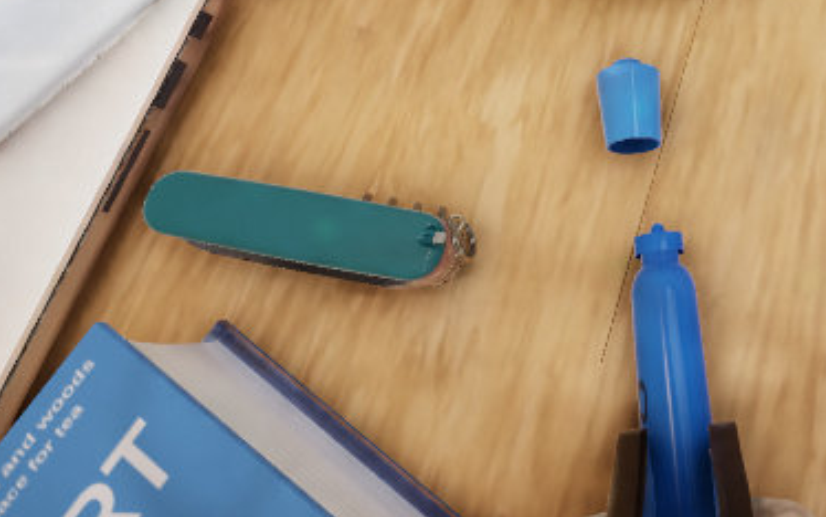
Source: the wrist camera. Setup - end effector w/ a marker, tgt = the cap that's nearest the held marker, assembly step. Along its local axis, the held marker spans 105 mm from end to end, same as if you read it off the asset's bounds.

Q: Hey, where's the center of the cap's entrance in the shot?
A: [634, 146]
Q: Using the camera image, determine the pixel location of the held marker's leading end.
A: [656, 223]
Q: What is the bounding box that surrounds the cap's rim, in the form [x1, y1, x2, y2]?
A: [608, 138, 659, 153]
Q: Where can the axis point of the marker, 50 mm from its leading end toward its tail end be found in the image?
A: [677, 428]
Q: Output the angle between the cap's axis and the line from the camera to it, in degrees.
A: 73°
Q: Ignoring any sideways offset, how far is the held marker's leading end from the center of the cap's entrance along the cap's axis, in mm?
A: 22 mm
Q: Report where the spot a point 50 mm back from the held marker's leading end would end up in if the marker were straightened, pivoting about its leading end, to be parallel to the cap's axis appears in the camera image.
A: [676, 429]
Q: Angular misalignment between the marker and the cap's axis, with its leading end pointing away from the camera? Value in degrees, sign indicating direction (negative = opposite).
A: 0
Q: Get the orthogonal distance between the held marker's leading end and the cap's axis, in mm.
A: 4 mm
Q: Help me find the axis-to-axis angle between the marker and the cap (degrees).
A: 0°
